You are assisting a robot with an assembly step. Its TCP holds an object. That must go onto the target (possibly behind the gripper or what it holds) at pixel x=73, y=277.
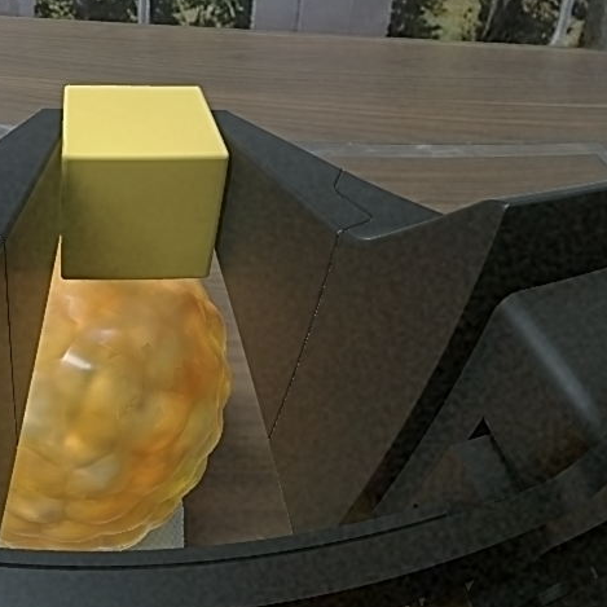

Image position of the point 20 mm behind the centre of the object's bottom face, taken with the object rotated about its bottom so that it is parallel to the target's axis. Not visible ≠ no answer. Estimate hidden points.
(136,139)
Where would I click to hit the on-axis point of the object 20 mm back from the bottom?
(138,141)
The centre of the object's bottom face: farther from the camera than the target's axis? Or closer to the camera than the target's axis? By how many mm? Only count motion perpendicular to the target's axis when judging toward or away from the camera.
closer, 13.7 mm
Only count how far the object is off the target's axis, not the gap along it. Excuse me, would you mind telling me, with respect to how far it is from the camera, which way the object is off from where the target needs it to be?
Too near the camera
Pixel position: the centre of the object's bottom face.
(130,236)
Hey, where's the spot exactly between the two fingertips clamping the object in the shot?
(122,137)
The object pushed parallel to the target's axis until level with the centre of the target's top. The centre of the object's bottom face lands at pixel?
(124,322)
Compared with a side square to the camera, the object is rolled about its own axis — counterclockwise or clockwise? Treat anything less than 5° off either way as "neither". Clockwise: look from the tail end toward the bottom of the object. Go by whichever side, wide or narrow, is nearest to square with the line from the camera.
counterclockwise
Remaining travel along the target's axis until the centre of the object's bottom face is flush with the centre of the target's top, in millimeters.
22.2 mm
